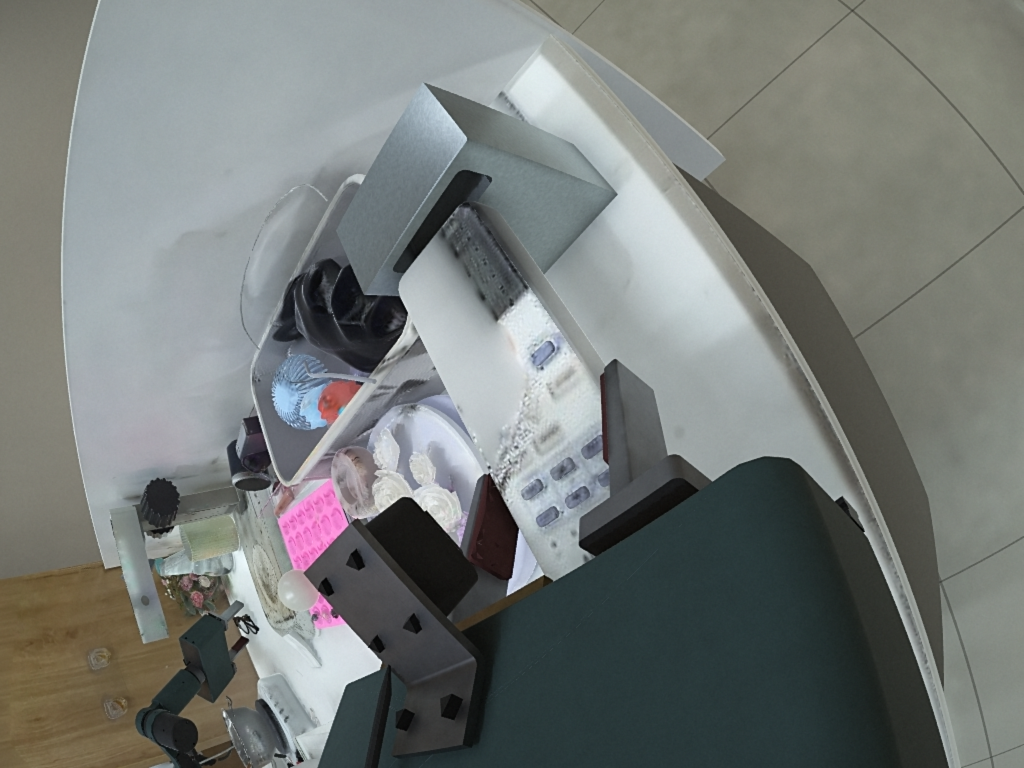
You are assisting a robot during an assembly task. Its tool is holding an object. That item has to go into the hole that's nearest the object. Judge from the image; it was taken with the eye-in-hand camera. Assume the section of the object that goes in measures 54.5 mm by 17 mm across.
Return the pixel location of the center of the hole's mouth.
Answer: (440, 225)
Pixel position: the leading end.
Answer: (440, 244)
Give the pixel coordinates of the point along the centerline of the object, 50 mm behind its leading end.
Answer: (496, 337)
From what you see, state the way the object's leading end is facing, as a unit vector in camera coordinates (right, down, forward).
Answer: [-0.47, -0.81, 0.33]
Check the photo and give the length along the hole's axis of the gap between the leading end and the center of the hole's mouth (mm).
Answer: 1.6 mm
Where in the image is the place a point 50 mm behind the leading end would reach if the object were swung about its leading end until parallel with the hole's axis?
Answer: (495, 337)
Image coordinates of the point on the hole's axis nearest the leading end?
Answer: (441, 228)
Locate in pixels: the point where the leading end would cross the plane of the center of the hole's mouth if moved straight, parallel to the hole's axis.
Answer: (439, 241)
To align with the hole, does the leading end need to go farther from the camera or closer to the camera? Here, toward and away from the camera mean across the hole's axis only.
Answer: closer
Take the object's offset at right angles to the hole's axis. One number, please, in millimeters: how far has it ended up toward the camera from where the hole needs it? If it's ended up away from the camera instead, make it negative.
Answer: -8.9 mm
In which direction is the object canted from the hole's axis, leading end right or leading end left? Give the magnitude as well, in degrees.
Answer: 0 deg
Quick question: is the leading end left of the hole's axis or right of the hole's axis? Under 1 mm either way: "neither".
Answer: left
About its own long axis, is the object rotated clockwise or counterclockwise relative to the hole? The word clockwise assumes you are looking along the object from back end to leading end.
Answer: clockwise
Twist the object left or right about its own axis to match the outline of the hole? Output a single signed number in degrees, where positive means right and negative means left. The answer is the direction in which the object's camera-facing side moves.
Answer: -5
